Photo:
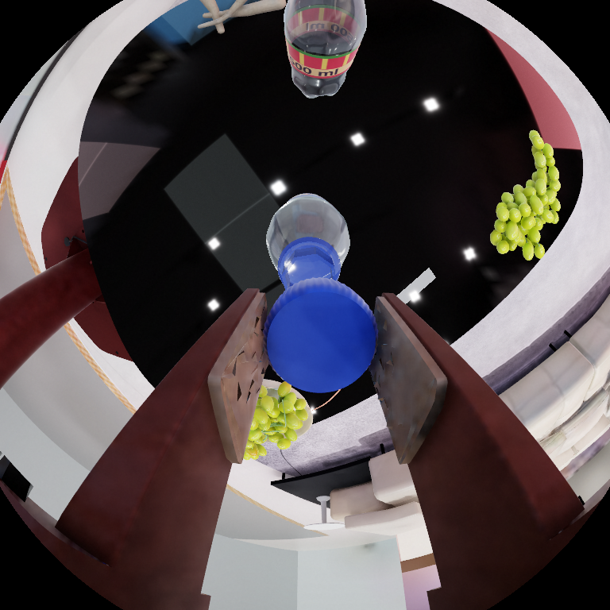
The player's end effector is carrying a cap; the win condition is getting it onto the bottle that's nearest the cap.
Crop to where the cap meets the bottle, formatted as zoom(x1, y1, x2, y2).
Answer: zoom(240, 250, 430, 440)
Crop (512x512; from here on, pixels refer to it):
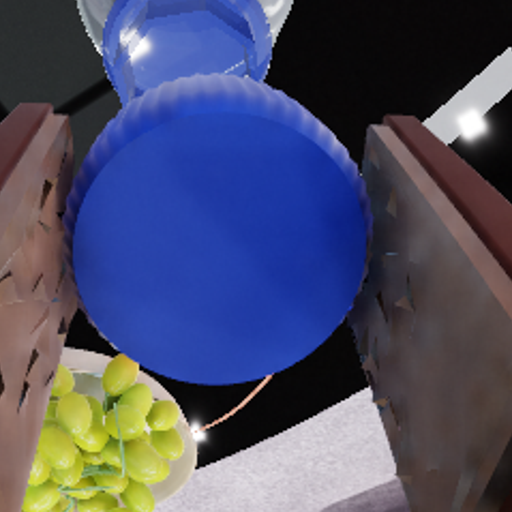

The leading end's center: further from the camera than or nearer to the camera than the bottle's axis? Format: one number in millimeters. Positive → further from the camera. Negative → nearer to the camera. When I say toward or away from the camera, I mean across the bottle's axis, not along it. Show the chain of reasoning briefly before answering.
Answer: Leading end at x=212, y=206, bottle at x=188, y=81
Gap along the axis ≈ 37.2 mm
Pushed straight on, it lands at x=202, y=81
Its miss has a component of 1.0 px further from the camera
Scale that way ≈ 5.65 px/mm
Offset = 1.0 / 5.65 = 0.2 mm
Answer: 0.2

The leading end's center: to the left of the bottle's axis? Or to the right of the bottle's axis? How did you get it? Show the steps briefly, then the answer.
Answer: Leading end at x=212, y=206, bottle at x=188, y=81
Gap along the axis ≈ 37.2 mm
Pushed straight on, it lands at x=202, y=81
Its miss has a component of 14.0 px to the right
Scale that way ≈ 6.11 px/mm
Offset = 14.0 / 6.11 = 2.3 mm
Answer: right

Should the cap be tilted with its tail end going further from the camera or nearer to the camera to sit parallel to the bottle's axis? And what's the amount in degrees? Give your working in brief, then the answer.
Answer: If it were straight, the cap would be seen about 33° from end-on
It's seen about 18° from end-on
Its tail end leans 33 - 18 = 15° nearer to the camera, so its leading end points further from the camera
Answer: 15° further

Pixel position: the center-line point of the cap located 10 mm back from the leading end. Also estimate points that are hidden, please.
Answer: x=217, y=236

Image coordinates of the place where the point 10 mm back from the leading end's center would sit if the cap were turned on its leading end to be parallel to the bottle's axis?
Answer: x=217, y=260
